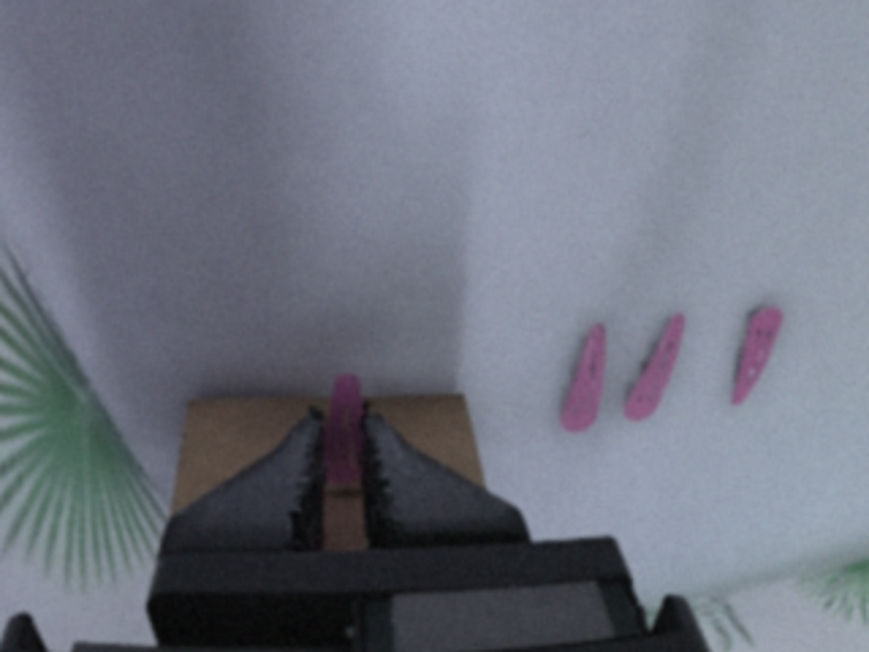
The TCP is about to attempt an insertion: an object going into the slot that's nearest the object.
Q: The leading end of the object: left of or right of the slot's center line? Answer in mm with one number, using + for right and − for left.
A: +0.1
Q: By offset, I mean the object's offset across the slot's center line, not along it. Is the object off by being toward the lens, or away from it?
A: Toward the lens, 2.2 mm.
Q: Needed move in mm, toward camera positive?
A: -2.2 mm
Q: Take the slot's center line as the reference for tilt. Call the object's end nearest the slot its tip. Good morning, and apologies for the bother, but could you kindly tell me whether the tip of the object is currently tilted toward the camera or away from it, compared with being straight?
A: Away
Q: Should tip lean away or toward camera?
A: toward
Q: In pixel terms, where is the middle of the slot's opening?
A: (341, 494)
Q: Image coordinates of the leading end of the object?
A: (342, 483)
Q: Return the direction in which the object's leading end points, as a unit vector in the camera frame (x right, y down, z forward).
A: [-0.01, 0.64, 0.77]
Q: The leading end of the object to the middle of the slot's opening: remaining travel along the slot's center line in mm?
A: 7.1 mm
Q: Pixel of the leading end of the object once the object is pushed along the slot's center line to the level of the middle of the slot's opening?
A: (342, 499)
